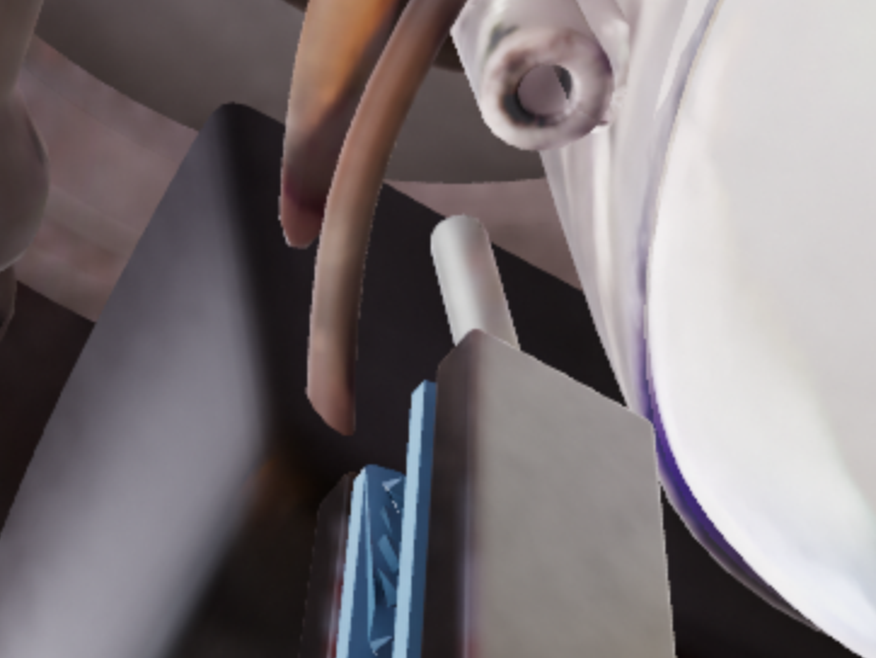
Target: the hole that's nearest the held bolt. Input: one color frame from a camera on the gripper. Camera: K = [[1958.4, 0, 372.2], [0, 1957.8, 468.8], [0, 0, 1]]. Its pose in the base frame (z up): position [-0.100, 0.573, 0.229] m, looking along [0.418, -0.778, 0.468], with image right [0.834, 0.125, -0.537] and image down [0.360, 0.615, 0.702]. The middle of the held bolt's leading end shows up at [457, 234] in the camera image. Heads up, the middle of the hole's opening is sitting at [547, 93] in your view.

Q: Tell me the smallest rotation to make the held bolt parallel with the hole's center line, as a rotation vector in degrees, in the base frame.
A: [-6, 0, 5]
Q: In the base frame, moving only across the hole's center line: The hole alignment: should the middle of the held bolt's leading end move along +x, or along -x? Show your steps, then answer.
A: Move right ≈ 14.0 mm, along [0.61, 0.00, -0.79]
Move to the far side ≈ -2.7 mm, along [0.79, 0.00, 0.61]
x: 14.0 × 0.61 + -2.7 × 0.79 = 6.4 mm
Answer: +x
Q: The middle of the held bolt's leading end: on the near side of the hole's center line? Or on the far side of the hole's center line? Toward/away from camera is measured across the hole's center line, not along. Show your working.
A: Leading end at [457, 234], hole at [547, 93]
Gap along the axis ≈ 16.0 mm
Pushed straight in, it lands at [434, 158]
Its miss has a component of 21.4 px to the far side
Scale that way ≈ 7.97 px/mm
Offset = 21.4 / 7.97 = 2.7 mm
Answer: Far side
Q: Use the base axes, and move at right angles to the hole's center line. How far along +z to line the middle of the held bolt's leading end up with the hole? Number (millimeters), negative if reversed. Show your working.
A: Move right ≈ 14.0 mm, along [0.61, 0.00, -0.79]
Move to the far side ≈ -2.7 mm, along [0.79, 0.00, 0.61]
z: 14.0 × -0.79 + -2.7 × 0.61 = -12.7 mm
Answer: -12.7
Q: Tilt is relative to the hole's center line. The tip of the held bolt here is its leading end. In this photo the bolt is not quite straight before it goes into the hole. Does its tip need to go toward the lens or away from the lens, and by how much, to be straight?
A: Away from the lens, 7°
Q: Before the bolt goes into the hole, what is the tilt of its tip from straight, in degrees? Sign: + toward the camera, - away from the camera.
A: +7°
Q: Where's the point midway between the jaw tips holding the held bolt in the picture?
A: [482, 470]
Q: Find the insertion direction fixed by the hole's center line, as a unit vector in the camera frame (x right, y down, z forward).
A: [-0.13, -0.62, 0.78]
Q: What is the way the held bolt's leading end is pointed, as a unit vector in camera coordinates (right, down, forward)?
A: [-0.14, -0.71, 0.69]
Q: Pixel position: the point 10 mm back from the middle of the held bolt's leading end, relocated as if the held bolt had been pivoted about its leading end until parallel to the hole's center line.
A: [473, 286]
